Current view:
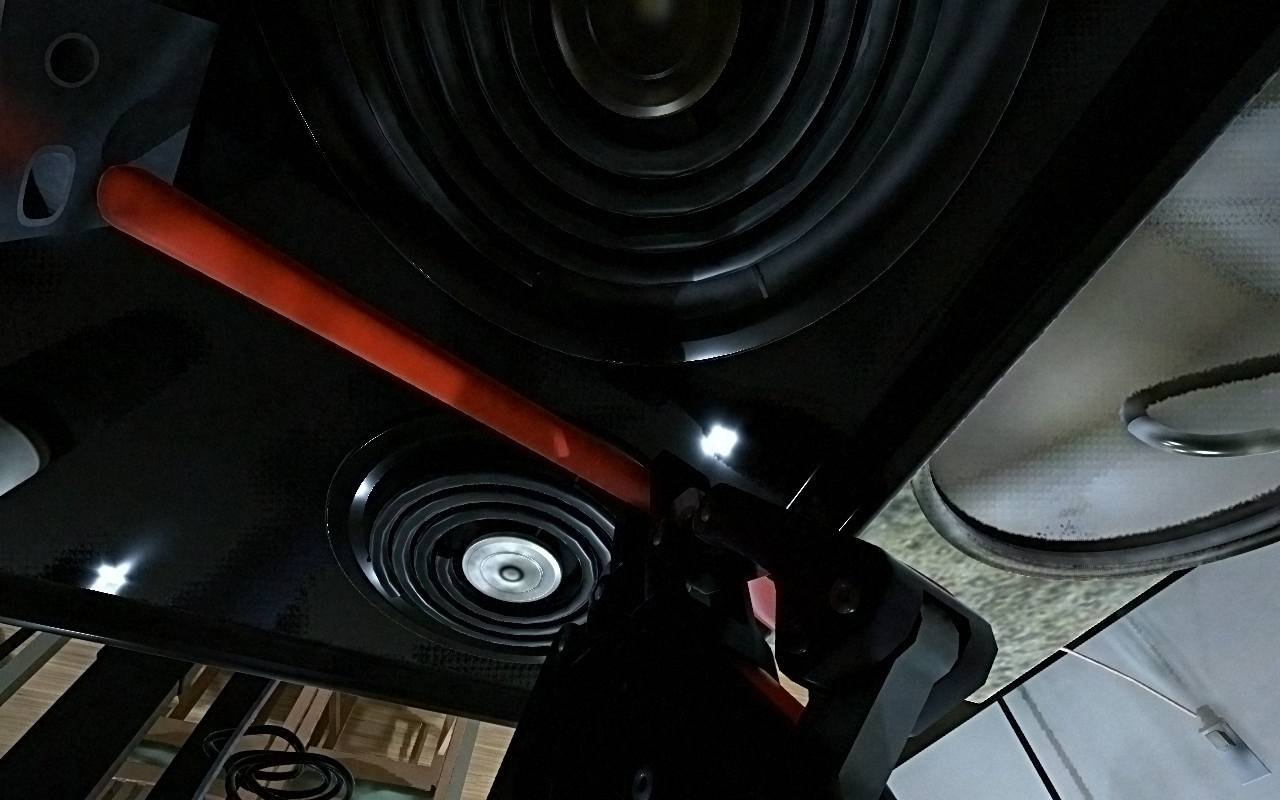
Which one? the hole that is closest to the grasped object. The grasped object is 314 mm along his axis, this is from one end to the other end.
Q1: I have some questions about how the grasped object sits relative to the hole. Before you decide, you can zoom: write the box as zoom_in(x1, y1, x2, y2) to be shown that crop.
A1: zoom_in(0, 0, 400, 400)
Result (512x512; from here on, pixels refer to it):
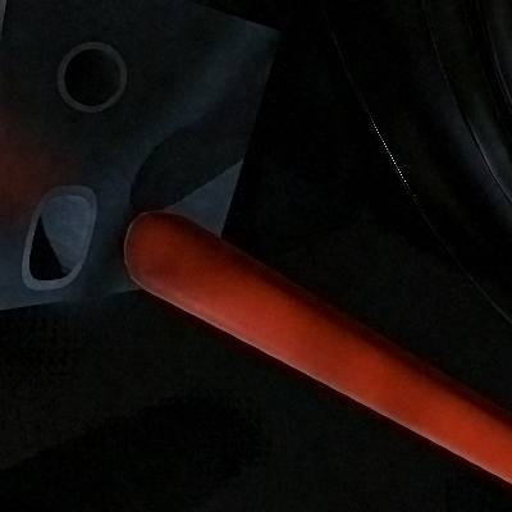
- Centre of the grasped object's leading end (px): (135, 236)
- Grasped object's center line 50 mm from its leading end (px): (390, 380)
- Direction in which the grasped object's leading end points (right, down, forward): [-0.82, -0.51, -0.28]
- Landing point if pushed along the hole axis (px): (96, 214)
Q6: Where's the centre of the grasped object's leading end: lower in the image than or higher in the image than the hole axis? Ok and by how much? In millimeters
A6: Higher, 7.2 mm
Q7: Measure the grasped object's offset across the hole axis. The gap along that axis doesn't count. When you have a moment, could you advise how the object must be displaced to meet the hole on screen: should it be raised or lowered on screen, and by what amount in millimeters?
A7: Lowered, 7.2 mm
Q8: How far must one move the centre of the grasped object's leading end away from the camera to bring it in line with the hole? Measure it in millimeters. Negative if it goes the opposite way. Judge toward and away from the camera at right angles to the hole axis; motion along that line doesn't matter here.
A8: -2.9
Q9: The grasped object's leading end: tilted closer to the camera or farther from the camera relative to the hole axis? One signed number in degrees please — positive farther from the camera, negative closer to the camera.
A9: 1
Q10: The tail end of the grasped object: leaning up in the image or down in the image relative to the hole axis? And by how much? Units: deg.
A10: Down, 1°
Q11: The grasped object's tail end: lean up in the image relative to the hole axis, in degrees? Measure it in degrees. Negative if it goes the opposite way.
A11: -1
